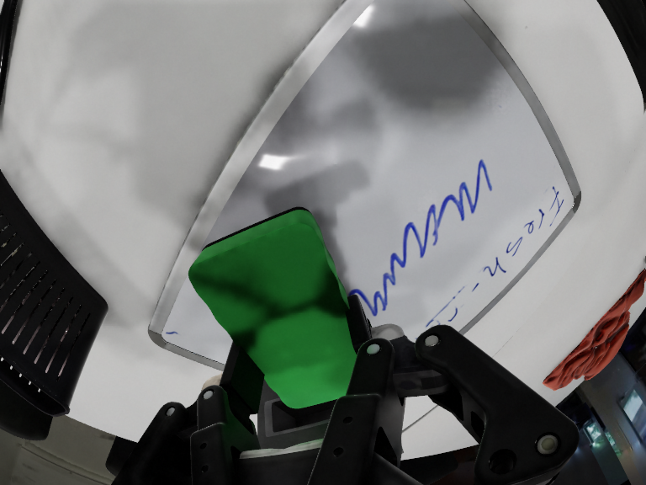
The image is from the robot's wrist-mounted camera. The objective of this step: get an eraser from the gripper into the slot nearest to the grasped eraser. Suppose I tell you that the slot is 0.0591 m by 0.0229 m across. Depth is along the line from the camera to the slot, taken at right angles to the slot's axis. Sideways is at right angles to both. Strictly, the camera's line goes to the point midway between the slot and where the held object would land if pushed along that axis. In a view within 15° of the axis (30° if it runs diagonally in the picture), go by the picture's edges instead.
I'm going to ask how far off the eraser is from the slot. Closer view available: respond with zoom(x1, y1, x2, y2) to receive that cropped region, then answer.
zoom(100, 135, 450, 485)
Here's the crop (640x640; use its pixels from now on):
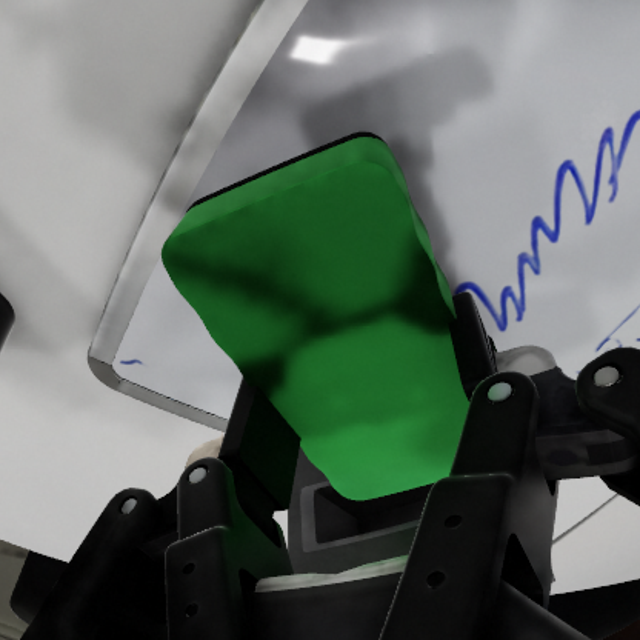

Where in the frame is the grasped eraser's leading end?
[427, 461]

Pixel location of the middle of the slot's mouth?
[388, 497]

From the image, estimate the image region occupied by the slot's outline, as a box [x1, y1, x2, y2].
[313, 443, 476, 544]

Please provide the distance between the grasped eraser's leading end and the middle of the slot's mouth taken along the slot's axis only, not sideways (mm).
9.9 mm

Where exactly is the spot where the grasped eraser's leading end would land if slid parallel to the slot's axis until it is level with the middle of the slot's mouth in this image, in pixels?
[438, 472]

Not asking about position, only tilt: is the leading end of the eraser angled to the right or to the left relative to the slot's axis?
left

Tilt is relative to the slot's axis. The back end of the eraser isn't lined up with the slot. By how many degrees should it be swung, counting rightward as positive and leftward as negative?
-8°

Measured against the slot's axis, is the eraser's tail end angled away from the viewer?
yes

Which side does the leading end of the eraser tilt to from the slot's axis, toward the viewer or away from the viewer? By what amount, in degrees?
toward, 4 degrees

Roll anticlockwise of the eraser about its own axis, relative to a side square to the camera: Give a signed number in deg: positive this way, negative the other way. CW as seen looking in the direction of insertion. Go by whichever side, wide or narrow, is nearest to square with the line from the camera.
-20
